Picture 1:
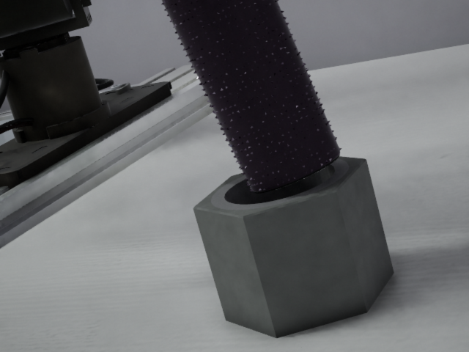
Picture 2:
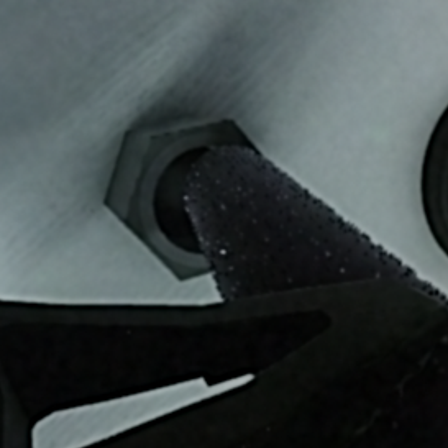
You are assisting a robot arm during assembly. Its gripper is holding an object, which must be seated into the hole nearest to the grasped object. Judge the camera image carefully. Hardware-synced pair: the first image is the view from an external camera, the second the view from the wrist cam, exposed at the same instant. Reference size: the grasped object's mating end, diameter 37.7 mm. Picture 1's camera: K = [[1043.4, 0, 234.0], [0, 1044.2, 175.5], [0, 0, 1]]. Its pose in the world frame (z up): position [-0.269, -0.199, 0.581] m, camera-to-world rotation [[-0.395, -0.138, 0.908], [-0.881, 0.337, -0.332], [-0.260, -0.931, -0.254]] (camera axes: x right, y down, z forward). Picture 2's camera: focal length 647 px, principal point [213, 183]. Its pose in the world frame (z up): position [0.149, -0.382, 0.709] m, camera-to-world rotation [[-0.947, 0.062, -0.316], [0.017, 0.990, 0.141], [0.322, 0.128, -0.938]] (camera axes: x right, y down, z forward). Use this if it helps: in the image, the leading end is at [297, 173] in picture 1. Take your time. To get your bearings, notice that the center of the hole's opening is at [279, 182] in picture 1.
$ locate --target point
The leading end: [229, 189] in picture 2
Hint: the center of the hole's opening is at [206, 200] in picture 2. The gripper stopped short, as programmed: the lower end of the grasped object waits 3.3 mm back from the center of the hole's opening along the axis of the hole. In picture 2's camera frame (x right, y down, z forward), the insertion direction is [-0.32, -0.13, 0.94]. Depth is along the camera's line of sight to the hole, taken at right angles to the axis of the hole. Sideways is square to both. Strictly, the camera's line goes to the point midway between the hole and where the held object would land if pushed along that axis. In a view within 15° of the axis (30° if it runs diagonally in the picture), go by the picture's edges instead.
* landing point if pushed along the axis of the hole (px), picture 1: [299, 181]
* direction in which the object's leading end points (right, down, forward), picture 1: [0.41, 0.90, 0.14]
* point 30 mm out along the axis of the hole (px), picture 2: [234, 214]

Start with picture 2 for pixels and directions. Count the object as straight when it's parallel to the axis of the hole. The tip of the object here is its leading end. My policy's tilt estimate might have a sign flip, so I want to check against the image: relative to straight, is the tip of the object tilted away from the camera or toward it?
The tip is tilted away from the camera.

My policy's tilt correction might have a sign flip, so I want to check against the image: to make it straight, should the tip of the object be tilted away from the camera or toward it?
The tip should be tilted toward the camera.

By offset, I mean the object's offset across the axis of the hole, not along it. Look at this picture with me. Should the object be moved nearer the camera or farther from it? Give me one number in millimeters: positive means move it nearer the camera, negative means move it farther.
+5.5 mm

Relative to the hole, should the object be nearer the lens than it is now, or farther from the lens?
Nearer
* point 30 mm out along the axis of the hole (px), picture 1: [258, 105]
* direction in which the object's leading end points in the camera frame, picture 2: [-0.16, -0.24, 0.96]
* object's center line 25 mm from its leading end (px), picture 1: [269, 110]

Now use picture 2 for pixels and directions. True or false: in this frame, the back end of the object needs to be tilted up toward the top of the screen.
True

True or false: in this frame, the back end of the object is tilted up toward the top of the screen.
False
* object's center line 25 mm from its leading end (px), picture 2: [242, 207]
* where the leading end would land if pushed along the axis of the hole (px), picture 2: [226, 188]
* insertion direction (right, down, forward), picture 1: [0.26, 0.93, 0.25]

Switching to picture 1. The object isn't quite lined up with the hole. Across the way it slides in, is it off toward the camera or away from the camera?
toward

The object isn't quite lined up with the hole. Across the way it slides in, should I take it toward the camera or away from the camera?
away

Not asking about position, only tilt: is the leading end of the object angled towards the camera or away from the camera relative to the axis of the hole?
towards

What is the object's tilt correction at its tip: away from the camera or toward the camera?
The tip needs 6° away from the camera.
